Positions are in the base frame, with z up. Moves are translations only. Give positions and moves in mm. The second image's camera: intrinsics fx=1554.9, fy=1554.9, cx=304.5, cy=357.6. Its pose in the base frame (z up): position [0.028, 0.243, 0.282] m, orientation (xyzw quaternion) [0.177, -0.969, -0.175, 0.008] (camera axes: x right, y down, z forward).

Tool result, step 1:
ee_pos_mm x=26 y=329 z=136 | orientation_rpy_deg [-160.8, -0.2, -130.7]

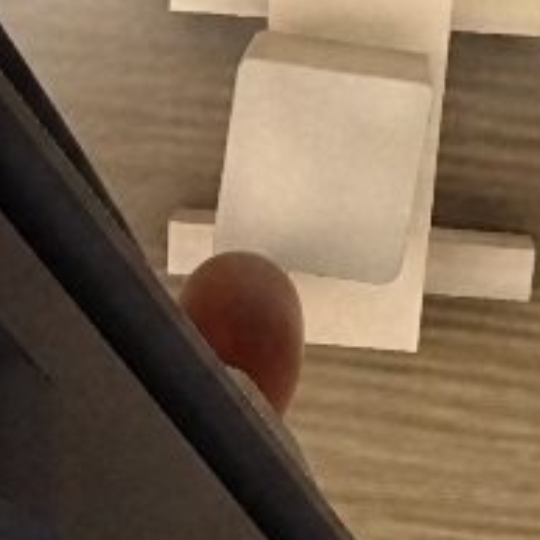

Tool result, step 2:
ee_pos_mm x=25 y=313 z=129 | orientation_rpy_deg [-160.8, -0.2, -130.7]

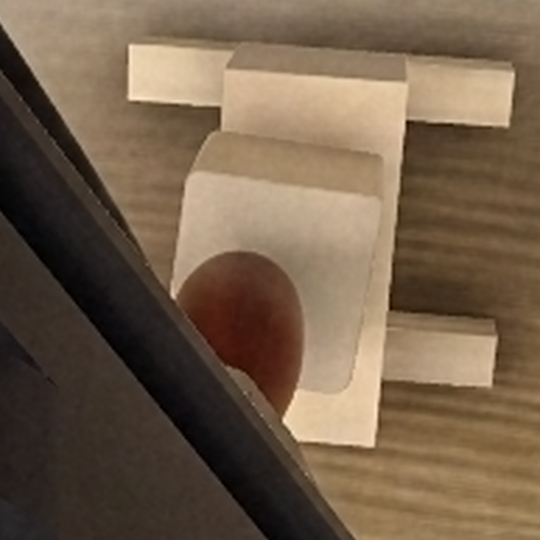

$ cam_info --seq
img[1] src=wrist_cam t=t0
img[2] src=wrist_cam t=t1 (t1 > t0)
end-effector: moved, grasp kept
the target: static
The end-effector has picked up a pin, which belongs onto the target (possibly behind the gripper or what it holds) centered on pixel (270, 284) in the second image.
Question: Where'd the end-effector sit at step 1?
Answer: x=26 y=329 z=136

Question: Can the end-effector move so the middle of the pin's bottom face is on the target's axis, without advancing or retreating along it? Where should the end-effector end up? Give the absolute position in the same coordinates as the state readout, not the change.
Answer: x=22 y=309 z=129

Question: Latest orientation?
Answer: [-160.8, -0.2, -130.7]
